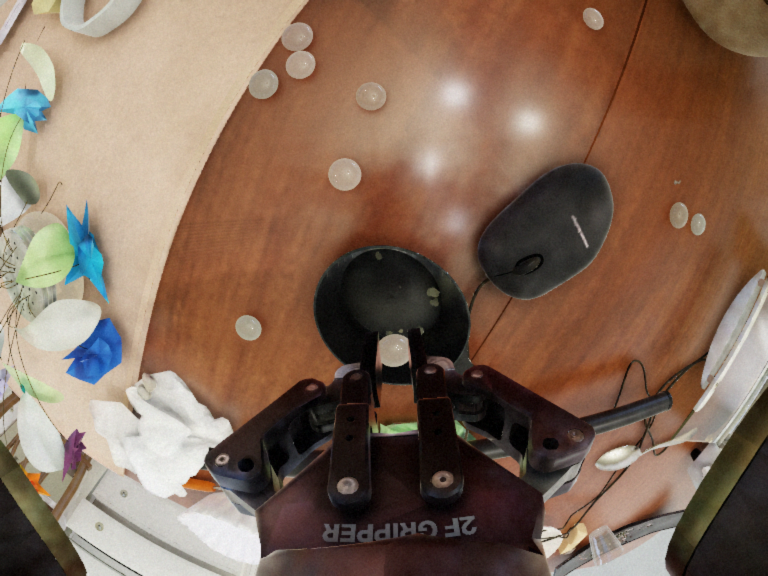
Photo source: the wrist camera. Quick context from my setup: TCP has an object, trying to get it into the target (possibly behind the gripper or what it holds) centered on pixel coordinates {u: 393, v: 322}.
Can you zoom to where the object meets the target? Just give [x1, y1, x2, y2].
[260, 210, 550, 500]
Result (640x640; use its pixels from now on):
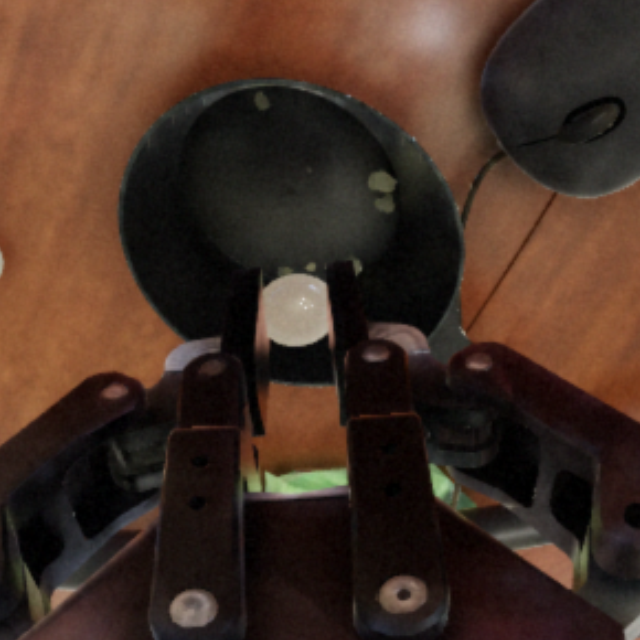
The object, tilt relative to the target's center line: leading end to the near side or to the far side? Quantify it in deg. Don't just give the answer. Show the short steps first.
Leading end at (296, 300)
10 mm back along its center line: (297, 325)
If it were straight, that would be at (297, 322)
The difference has a component of 3.6 px to the far side
At about 3.55 px/mm, that's 3.6 / 3.55 = 1.0 mm
Its back end leans asin(1.0 / 10) = 6° that way, so its leading end points to the near side
Final answer: near side, 6°
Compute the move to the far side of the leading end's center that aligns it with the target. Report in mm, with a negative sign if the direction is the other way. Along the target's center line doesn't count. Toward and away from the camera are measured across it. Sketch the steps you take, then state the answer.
Leading end at (296, 300), target at (294, 249)
Gap along the axis ≈ 8.2 mm
Pushed straight in, it lands at (295, 284)
Its miss has a component of 34.8 px to the far side
Scale that way ≈ 3.46 px/mm
Offset = 34.8 / 3.46 = 10.1 mm
Final answer: -10.1
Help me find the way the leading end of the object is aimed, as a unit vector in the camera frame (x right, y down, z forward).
[-0.01, -0.45, 0.89]
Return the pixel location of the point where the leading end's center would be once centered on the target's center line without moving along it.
(295, 264)
